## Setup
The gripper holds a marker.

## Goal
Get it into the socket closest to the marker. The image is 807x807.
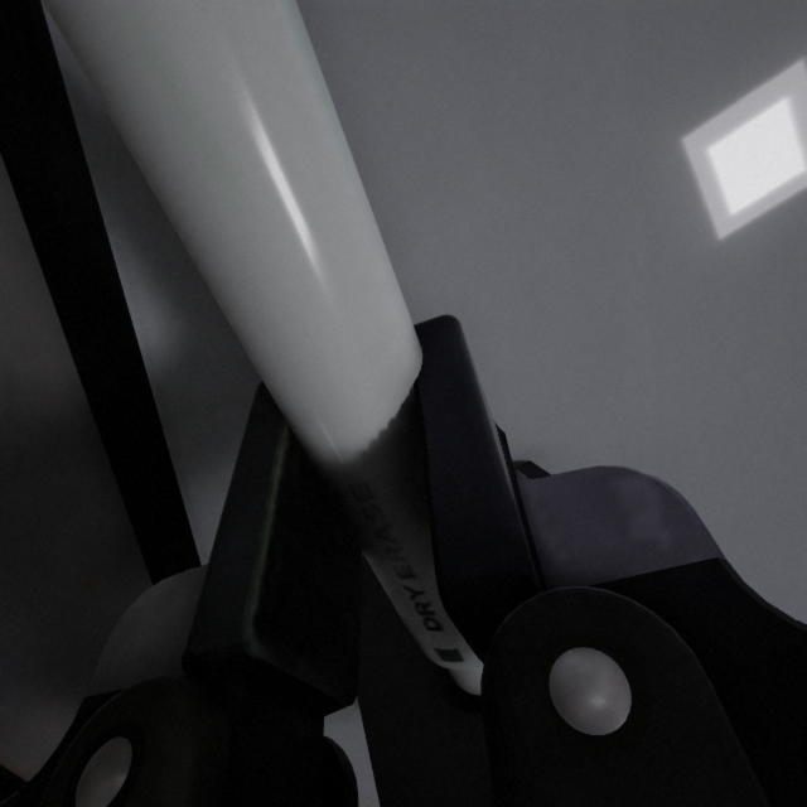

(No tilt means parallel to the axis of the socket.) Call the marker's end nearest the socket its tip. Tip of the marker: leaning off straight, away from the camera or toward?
Away

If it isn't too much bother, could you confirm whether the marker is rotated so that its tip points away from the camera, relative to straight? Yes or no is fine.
Yes

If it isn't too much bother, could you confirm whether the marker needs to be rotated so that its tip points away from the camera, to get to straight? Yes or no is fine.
No

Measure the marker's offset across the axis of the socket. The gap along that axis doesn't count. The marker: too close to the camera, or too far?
Too close

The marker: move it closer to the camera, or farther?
Farther

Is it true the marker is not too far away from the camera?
Yes
